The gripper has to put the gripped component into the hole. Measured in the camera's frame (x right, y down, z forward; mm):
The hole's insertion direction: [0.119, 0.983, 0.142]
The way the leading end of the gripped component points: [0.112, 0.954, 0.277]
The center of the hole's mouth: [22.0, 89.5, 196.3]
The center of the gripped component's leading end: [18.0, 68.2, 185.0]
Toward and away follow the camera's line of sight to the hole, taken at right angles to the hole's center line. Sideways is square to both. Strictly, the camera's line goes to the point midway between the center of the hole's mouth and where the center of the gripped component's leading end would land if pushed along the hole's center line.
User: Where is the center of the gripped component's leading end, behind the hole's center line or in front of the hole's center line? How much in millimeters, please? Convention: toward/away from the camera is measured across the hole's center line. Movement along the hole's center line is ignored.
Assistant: In front, 8 mm
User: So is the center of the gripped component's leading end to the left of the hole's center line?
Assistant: Yes
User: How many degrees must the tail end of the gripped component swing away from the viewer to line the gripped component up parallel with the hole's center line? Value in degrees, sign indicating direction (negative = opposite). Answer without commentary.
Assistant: 8
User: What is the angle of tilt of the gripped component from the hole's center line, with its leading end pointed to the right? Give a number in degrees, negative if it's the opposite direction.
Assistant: -1
